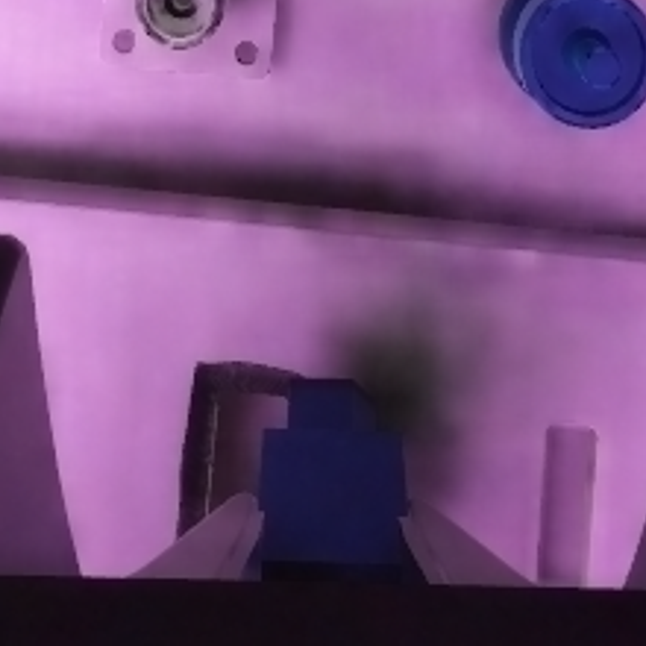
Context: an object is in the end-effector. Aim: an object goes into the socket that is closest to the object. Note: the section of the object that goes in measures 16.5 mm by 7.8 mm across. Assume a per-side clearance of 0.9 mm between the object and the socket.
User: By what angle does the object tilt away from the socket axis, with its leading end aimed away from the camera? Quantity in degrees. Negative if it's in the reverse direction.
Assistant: -15

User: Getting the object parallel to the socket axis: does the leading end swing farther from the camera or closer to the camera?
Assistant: Farther

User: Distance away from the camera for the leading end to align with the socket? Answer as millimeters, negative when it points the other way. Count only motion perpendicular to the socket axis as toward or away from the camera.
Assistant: +5

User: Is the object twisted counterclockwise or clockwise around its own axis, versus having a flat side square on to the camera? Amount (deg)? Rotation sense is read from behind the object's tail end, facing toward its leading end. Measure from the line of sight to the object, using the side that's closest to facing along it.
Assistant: 1° clockwise

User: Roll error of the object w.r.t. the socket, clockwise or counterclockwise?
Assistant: Counterclockwise
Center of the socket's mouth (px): (258, 498)
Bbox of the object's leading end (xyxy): [285, 377, 374, 548]
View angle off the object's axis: 35°
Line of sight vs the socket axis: 21°
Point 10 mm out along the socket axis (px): (254, 545)
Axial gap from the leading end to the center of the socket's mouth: 4 mm
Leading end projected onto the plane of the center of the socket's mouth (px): (329, 447)
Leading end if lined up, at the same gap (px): (257, 515)
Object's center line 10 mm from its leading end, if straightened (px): (331, 509)
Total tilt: 15°
